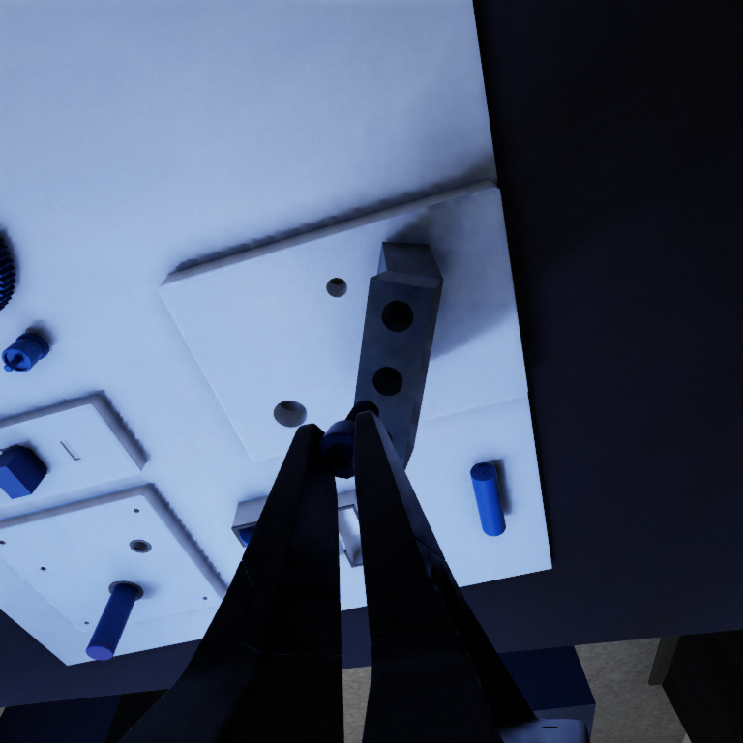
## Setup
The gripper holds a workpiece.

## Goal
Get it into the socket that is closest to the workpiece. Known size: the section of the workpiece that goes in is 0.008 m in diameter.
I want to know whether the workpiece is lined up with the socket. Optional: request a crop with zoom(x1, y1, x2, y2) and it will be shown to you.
zoom(300, 350, 440, 490)
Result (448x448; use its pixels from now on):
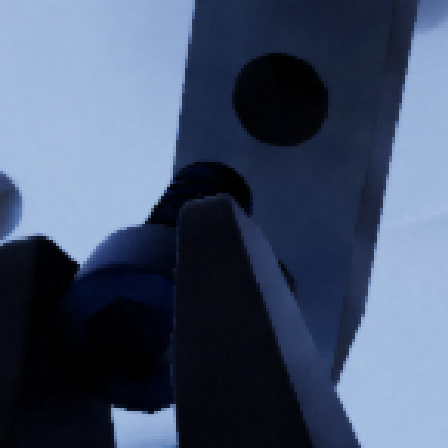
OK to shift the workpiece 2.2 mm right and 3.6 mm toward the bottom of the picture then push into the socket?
No. That move goes the wrong way. Tilt the workpiece's rear end 2.5° left, pivoting on its leading end. Move the workpiece 2.2 mm right and 3.6 mm toward the top of the picture. Then guide it straight in.
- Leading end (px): (211, 199)
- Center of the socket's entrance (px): (280, 100)
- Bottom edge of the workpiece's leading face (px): (211, 240)
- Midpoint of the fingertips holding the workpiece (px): (126, 242)
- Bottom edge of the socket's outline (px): (279, 147)
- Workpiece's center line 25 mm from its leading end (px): (142, 320)
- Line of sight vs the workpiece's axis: 25.5°
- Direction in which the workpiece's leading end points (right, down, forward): [0.20, -0.30, 0.93]
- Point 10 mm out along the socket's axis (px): (257, 131)
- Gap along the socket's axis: 19.4 mm
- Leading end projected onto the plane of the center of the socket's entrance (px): (258, 132)
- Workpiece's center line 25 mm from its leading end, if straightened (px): (129, 315)
